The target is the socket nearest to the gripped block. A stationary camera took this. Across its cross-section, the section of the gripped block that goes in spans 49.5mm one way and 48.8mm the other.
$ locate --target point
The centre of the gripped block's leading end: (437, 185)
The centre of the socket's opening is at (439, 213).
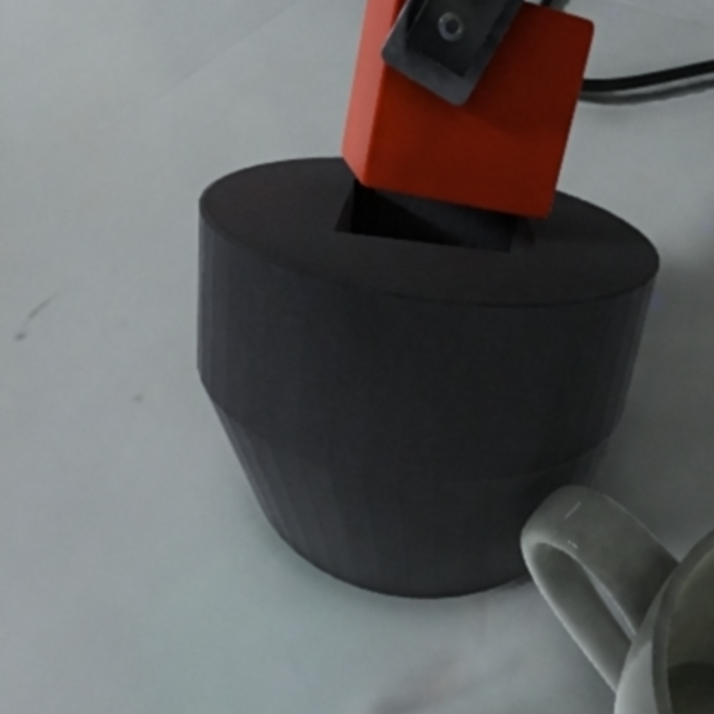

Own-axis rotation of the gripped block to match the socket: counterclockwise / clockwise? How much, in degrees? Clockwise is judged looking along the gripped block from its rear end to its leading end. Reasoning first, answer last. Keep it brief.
Across its leading end, its midline runs from (349, 168) to (519, 201)
Matched to the socket, that would run from (349, 166) to (523, 204)
So it's rolled about 12° counterclockwise
Final answer: 12 degrees clockwise

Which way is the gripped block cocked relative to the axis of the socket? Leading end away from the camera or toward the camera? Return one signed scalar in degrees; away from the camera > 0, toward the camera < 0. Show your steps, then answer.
If it were straight, the gripped block would be seen about 75° from end-on
It's seen about 82° from end-on
Its rear end leans 82 - 75 = 7° away from the camera, so its leading end points toward the camera
Final answer: -7

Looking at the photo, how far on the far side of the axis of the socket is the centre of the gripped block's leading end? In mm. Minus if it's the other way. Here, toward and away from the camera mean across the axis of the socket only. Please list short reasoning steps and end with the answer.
Leading end at (437, 185), socket at (439, 213)
Gap along the axis ≈ 7.4 mm
Pushed straight in, it lands at (434, 211)
Its miss has a component of 1.9 px away from the camera
Scale that way ≈ 1.03 px/mm
Offset = 1.9 / 1.03 = 1.8 mm
Final answer: +1.8

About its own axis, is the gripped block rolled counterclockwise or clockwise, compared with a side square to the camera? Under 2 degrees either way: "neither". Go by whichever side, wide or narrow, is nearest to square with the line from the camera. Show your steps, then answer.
Across its leading end, its midline runs from (349, 168) to (519, 201)
Square to the camera, that would run from (349, 165) to (523, 205)
So it's rolled about 15° counterclockwise
Final answer: Counterclockwise

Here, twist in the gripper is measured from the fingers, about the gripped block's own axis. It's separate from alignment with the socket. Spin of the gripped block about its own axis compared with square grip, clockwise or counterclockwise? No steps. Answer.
Counterclockwise

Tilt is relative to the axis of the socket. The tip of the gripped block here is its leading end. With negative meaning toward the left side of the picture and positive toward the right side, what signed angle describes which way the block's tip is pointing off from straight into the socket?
-5°
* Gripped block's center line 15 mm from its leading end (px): (449, 131)
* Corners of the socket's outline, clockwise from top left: (354, 178), (520, 200), (540, 257), (333, 231)
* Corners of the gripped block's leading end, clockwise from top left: (339, 154), (494, 184), (549, 221), (361, 186)
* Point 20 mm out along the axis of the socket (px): (448, 142)
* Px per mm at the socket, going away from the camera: 1.0
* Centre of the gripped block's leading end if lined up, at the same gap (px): (442, 188)
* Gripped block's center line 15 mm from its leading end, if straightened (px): (444, 131)
